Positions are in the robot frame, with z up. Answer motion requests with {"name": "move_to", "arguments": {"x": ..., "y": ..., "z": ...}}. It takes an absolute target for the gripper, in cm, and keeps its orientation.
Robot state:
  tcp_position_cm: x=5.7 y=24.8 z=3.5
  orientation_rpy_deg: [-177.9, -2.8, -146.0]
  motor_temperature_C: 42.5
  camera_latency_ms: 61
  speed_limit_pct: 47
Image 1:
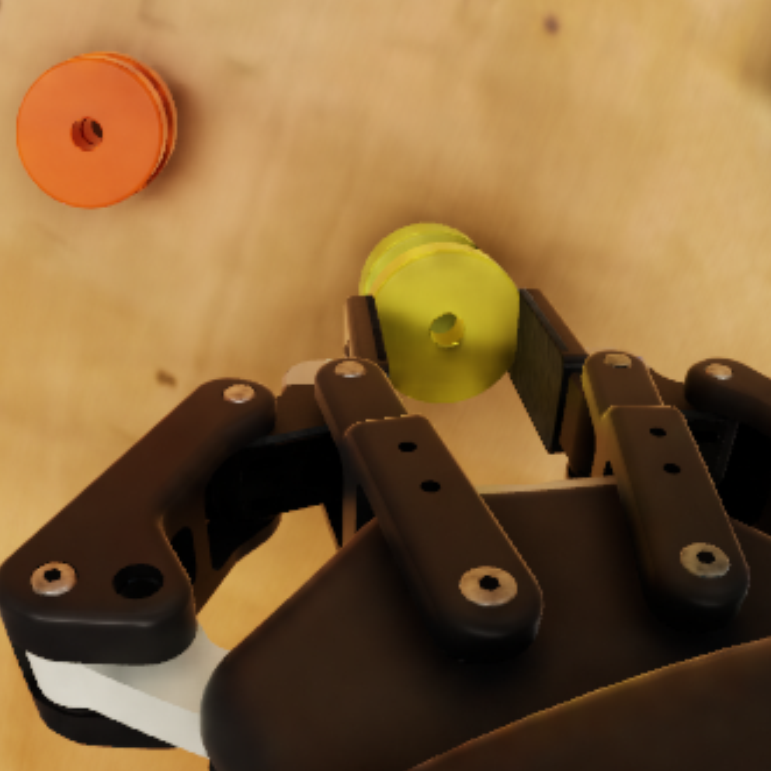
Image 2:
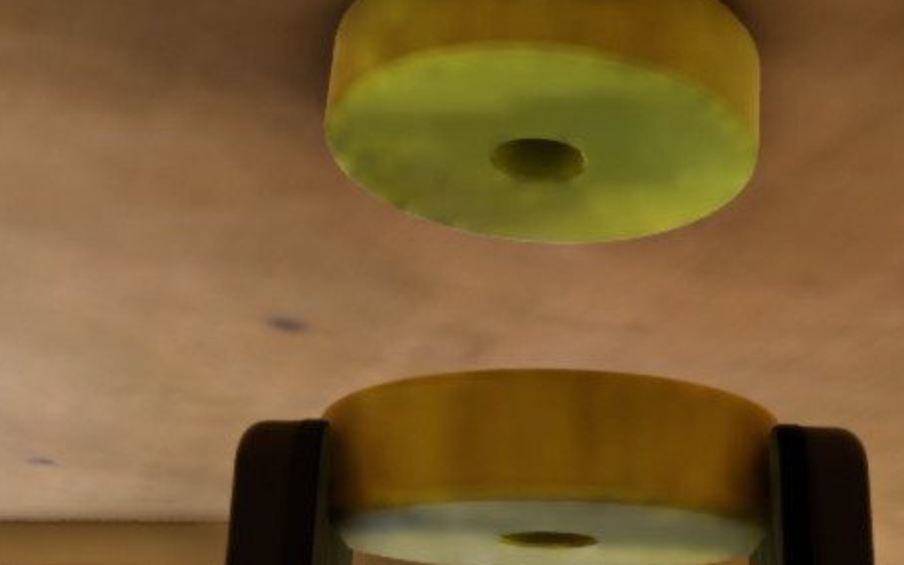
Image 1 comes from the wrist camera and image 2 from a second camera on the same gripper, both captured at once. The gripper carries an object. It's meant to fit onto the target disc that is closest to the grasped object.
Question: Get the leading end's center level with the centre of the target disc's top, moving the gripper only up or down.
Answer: {"name": "move_to", "arguments": {"x": 5.7, "y": 24.8, "z": 1.3}}
